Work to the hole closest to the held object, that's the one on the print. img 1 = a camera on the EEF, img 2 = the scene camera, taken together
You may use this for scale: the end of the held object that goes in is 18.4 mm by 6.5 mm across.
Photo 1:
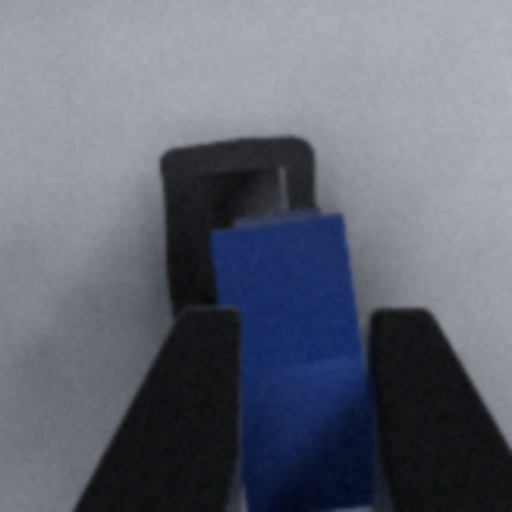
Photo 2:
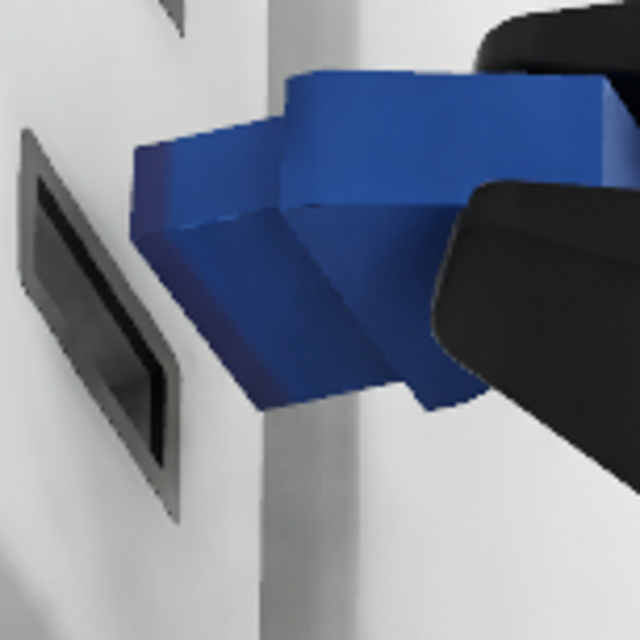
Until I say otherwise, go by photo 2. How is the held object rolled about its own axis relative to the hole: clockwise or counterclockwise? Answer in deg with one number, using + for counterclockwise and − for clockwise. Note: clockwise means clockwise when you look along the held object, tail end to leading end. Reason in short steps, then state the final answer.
Across its leading end, its midline runs from [194, 327] to [198, 234]
Matched to the hole, that would run from [192, 325] to [199, 236]
So it's rolled about 4° counterclockwise
Answer: 4
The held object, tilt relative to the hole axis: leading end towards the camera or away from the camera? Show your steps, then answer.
If it were straight, the held object would be seen about 73° from end-on
It's seen about 70° from end-on
Its tail end leans 73 - 70 = 3° towards the camera, so its leading end points away from the camera
Answer: Away
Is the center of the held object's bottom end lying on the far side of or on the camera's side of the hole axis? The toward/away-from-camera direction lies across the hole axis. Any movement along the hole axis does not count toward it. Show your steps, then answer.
Photo 2: leading end at [196, 281], hole at [100, 323]
Photo 1: leading end at [295, 332], hole at [248, 294]
Let g be the gap along the axis, d the offset away from photo 2's camera, and s the offset downward in photo 2
s ≈ -1.1 mm
In photo 2 it looks 5.8 mm out along the axis: 0.95 g + 0.31 d = 5.8
In photo 1 it looks 3.5 mm out along the axis: 0.26 g + 0.8 d + 0.55 s = 3.5
Solving: g = 5.0 mm, d = 3.5 mm
Answer: Far side
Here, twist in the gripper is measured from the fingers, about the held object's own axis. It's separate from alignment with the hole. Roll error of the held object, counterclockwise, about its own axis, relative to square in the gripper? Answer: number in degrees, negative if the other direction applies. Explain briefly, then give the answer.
Across its leading end, its midline runs from [194, 327] to [198, 234]
Square in the fingers, that would run from [190, 322] to [201, 239]
So it's rolled about 9° counterclockwise
Answer: 9
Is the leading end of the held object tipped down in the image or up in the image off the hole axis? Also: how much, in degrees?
1° up
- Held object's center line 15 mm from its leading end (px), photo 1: [300, 388]
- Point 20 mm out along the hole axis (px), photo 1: [264, 369]
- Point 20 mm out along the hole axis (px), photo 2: [433, 243]
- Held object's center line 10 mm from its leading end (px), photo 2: [360, 246]
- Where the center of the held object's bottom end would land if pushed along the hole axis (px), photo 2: [114, 300]
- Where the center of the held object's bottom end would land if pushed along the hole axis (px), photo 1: [291, 315]
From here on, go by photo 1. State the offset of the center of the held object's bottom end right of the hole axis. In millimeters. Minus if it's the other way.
2.8
